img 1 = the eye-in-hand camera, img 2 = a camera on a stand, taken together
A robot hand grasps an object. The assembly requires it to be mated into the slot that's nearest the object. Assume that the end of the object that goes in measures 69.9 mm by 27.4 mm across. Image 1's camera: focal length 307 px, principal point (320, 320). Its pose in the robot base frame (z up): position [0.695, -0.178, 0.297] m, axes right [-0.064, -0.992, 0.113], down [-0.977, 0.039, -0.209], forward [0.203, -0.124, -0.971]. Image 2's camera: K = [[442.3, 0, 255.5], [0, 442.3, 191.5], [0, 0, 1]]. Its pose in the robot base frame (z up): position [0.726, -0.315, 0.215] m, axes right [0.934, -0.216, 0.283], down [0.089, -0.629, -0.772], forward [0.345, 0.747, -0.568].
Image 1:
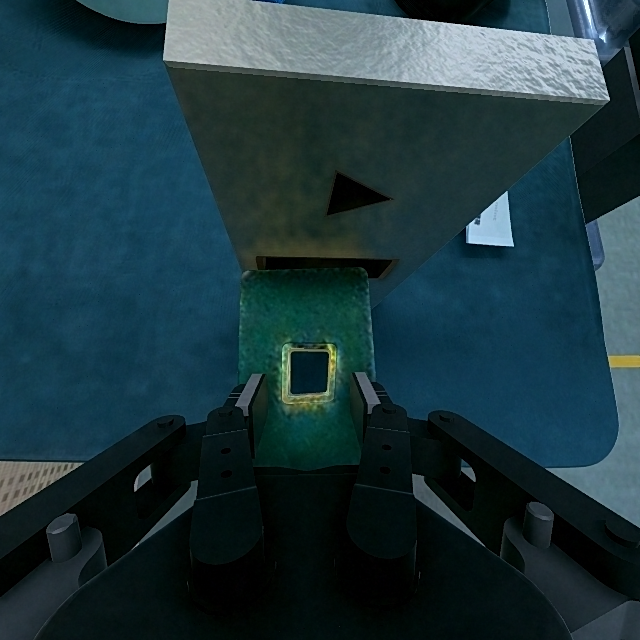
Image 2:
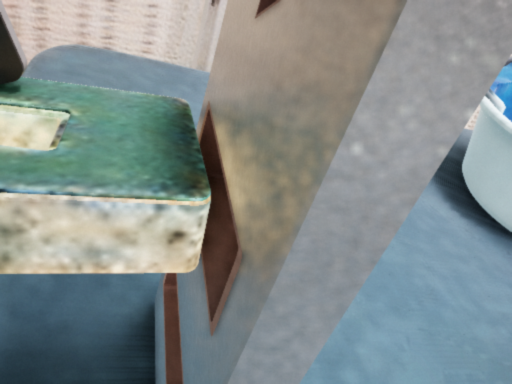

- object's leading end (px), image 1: (305, 274)
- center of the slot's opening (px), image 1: (325, 268)
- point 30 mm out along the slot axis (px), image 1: (327, 318)
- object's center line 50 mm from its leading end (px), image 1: (307, 361)
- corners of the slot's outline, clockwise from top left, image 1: (262, 257), (393, 260), (377, 278), (265, 276)
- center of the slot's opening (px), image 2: (209, 201)
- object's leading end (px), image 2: (194, 175)
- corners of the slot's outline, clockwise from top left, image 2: (208, 107), (239, 250), (211, 324), (192, 172)
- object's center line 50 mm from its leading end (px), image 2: (34, 162)
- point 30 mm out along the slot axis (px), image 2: (113, 191)
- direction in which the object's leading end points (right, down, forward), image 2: [0.95, 0.07, 0.30]
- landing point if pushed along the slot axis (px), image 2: (206, 176)
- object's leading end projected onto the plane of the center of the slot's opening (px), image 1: (305, 268)
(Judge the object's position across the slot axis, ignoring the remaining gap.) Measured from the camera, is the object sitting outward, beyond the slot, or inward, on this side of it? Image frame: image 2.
Outward
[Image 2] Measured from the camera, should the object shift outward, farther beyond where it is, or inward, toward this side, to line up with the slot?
Inward
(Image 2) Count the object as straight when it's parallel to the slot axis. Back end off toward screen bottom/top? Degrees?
Toward screen bottom, 3°
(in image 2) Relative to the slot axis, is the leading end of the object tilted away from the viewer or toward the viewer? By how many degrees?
toward, 1°
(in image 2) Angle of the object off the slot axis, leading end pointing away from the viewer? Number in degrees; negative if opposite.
-1
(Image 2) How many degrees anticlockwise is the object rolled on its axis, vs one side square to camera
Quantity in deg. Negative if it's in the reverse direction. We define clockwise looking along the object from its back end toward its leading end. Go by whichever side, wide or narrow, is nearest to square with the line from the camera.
-31
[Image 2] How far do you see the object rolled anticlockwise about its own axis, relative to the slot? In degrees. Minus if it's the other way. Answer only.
5
